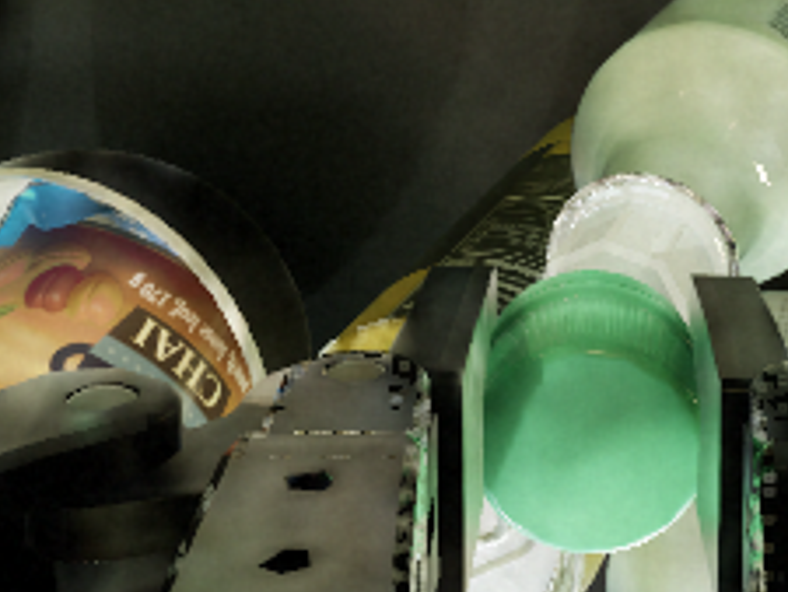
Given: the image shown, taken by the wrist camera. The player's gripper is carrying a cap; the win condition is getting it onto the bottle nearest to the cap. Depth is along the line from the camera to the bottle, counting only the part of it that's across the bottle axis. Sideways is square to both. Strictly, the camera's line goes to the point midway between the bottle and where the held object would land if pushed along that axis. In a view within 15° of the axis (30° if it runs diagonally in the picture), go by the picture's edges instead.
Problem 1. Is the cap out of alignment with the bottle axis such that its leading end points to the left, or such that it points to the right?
left

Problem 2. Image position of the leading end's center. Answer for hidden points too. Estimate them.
(591, 367)

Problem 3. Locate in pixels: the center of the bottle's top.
(611, 319)

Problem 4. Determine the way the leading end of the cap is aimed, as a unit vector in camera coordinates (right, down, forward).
[0.01, -0.26, 0.97]

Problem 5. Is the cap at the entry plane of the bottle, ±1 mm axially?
no

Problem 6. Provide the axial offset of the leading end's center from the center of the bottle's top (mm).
9.7

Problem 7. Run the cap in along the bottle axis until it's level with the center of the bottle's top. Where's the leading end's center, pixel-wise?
(611, 331)

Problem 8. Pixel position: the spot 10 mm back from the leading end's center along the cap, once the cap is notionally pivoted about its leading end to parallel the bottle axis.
(567, 409)
